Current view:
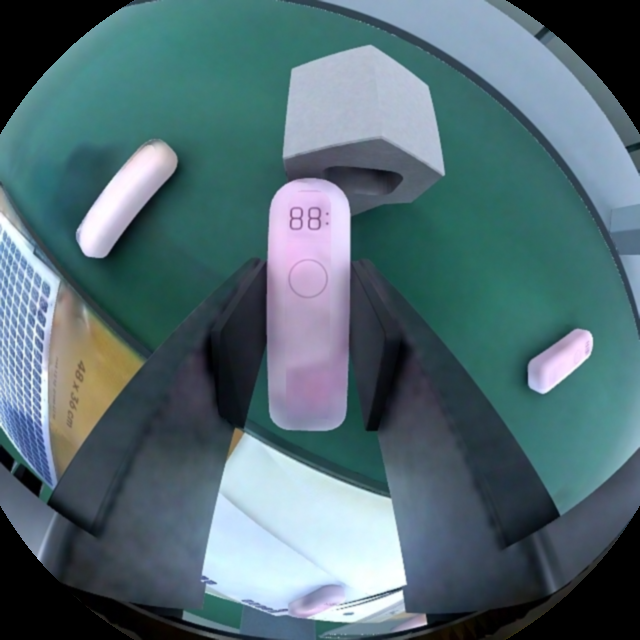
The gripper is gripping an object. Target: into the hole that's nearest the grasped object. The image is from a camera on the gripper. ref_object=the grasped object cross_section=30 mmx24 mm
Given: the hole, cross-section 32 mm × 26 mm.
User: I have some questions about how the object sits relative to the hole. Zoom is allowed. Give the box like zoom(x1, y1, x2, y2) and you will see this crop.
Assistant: zoom(170, 20, 550, 400)
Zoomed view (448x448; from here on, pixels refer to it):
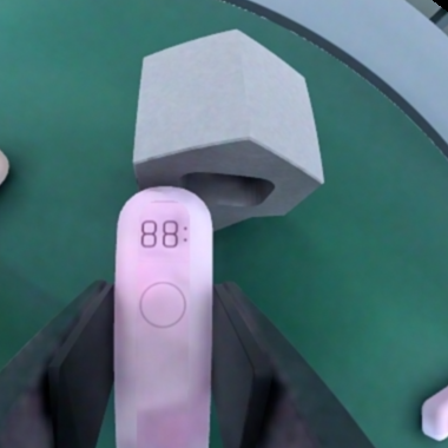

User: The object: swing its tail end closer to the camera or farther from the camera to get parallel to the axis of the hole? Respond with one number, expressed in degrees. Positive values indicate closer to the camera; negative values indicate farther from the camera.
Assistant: -2
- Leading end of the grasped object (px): (166, 195)
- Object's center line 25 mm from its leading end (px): (164, 264)
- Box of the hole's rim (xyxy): [176, 172, 274, 206]
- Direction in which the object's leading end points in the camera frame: [0.01, -1.00, -0.07]
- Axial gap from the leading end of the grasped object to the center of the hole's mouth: 2.1 mm
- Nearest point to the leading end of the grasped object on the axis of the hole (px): (224, 196)
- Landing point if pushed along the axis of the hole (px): (166, 190)
